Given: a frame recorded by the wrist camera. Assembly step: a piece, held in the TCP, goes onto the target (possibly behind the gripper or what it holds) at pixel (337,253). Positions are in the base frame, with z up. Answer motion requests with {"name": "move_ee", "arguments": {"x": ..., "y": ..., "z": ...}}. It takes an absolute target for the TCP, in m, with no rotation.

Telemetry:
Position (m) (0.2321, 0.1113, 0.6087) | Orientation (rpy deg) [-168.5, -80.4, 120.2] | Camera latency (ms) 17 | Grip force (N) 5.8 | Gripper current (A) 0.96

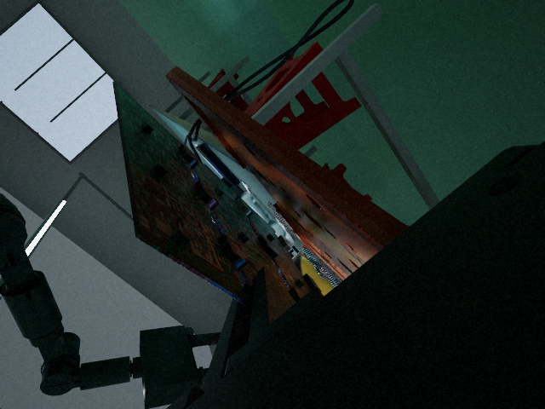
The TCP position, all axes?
(0.2321, 0.1113, 0.6087)
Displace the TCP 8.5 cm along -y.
{"name": "move_ee", "arguments": {"x": 0.2321, "y": 0.0263, "z": 0.6087}}
